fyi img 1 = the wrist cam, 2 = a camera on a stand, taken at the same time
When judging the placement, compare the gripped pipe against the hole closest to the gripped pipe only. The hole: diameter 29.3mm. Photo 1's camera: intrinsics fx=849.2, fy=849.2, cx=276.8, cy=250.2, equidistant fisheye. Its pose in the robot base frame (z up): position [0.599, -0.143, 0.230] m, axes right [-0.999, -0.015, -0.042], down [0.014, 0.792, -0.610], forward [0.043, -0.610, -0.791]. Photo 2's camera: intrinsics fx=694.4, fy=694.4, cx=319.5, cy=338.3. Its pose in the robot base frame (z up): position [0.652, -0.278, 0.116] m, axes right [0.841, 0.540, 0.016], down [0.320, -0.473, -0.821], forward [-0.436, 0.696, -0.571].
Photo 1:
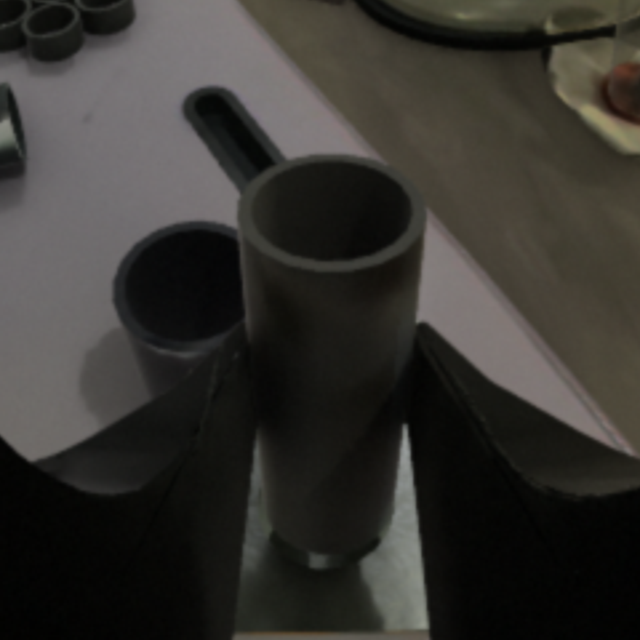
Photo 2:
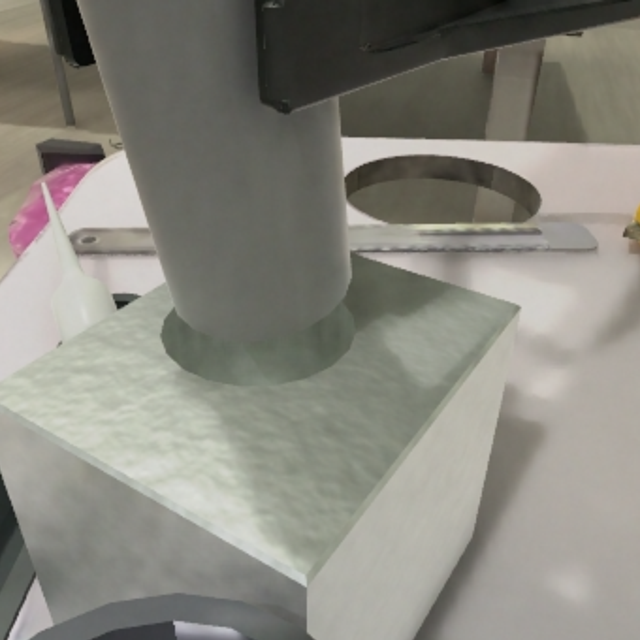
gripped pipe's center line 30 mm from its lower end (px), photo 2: (223, 82)
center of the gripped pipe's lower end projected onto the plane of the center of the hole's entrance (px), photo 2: (262, 320)
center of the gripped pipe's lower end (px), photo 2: (261, 278)
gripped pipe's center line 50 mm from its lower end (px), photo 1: (330, 332)
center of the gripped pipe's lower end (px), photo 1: (328, 498)
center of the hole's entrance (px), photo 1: (325, 503)

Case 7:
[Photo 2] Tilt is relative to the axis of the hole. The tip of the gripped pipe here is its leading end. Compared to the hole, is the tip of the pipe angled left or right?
Right.

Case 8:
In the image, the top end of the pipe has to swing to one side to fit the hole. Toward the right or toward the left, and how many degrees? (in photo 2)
Toward the right, 7°
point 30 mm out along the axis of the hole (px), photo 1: (327, 446)

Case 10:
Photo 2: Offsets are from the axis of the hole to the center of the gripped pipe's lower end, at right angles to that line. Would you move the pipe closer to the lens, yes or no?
Yes

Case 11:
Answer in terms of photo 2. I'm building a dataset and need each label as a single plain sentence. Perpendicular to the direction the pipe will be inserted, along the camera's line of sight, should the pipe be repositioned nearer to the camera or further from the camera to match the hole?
It should be repositioned nearer to the camera.
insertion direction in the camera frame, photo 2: [-0.02, 0.82, 0.57]

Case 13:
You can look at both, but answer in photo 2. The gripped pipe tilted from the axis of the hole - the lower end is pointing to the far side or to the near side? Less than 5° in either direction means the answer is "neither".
far side

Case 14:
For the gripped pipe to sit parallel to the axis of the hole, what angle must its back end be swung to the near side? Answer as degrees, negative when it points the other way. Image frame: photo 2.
-9
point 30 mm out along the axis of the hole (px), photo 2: (251, 131)
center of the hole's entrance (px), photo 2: (259, 325)
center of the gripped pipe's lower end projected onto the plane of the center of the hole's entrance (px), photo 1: (328, 510)
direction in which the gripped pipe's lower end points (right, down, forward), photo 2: [0.09, 0.71, 0.70]

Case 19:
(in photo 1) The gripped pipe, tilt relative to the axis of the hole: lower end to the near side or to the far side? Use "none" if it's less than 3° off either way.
near side

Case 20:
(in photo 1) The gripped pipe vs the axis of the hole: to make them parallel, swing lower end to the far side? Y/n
yes
